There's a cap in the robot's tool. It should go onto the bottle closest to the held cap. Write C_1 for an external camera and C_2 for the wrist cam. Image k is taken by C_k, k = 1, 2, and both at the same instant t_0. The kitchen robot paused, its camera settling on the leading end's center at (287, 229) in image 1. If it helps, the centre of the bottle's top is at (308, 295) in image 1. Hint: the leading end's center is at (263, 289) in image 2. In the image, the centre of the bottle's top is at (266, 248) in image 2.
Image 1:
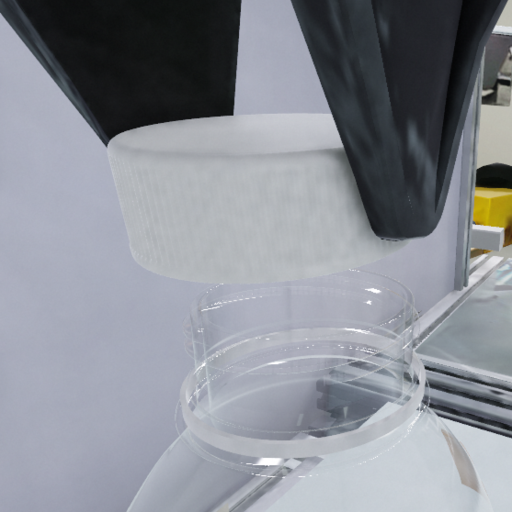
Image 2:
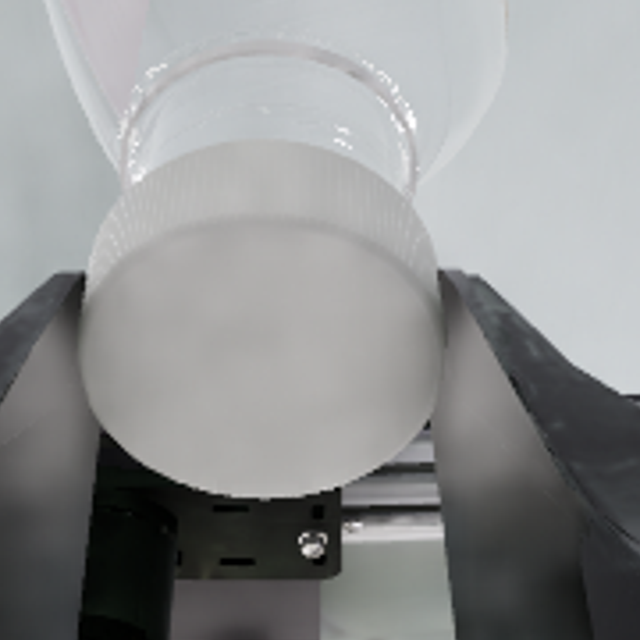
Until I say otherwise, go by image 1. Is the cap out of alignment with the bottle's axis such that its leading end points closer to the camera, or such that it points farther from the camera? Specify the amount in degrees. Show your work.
If it were straight, the cap would be seen about 77° from end-on
It's seen about 72° from end-on
Its tail end leans 77 - 72 = 5° closer to the camera, so its leading end points farther from the camera
Final answer: 5° farther

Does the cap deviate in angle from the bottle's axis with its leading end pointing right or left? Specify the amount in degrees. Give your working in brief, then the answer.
Leading end at (287, 229)
10 mm back along its center line: (278, 167)
If it were straight, that would be at (284, 166)
The difference has a component of 6.0 px left
At about 6.87 px/mm, that's 6.0 / 6.87 = 0.9 mm
Its tail end leans asin(0.9 / 10) = 5° that way, so its leading end points right
Final answer: 5° right

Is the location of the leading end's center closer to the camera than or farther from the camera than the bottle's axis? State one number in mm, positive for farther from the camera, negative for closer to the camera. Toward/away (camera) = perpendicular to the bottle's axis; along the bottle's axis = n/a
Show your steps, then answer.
Image 1: leading end at (287, 229), bottle at (308, 295)
Image 2: leading end at (263, 289), bottle at (266, 248)
Let g be the gap along the axis, d the offset away from image 1's camera, and s the offset to the right in image 1
s ≈ -3.1 mm
In image 1 it looks 10.9 mm out along the axis: 0.94 g + 0.34 d + 0.01 s = 10.9
In image 2 it looks -0.2 mm across the axis (right is positive): 0.7 d - 0.72 s = -0.2
Solving: g = 12.9 mm, d = -3.5 mm
Final answer: -3.5
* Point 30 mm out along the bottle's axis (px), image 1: (304, 119)
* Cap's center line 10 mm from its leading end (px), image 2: (262, 341)
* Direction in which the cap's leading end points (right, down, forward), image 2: [0.02, -0.48, 0.88]
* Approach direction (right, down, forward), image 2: [0.02, -0.58, 0.81]
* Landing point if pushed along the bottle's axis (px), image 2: (265, 221)
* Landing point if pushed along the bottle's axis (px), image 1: (289, 303)
